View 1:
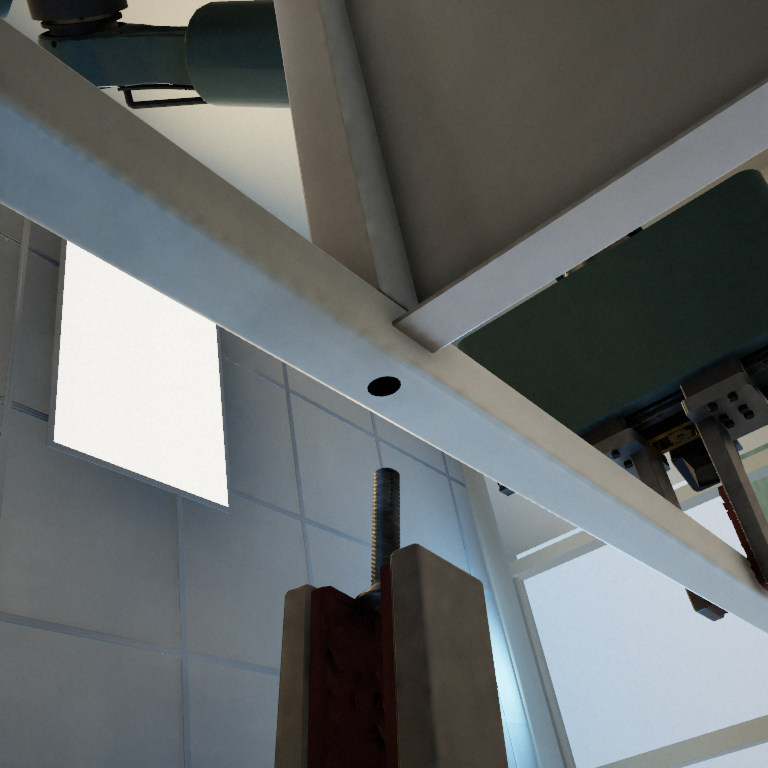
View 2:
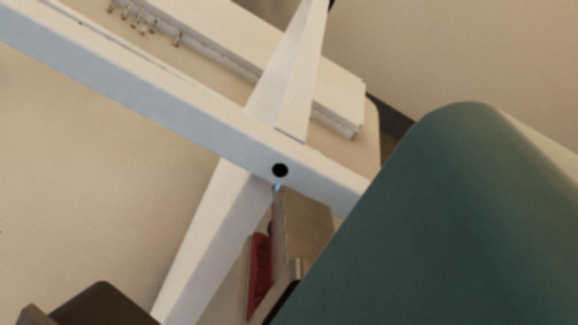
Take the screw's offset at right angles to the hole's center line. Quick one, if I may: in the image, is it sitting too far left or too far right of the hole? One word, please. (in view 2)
right
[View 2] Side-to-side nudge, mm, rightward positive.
-0.9 mm
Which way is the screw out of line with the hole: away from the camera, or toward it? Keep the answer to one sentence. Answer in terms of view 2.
It is out of line toward the camera.
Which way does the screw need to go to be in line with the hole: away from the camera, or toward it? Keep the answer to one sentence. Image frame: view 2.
It needs to go away from the camera.
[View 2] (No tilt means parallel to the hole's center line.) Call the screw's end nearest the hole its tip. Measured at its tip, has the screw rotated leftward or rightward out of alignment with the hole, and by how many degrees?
Leftward, 10.3°
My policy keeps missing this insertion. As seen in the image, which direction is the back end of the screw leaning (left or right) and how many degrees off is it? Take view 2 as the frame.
Right, 10.3 degrees
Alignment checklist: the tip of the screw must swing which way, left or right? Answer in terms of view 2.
right
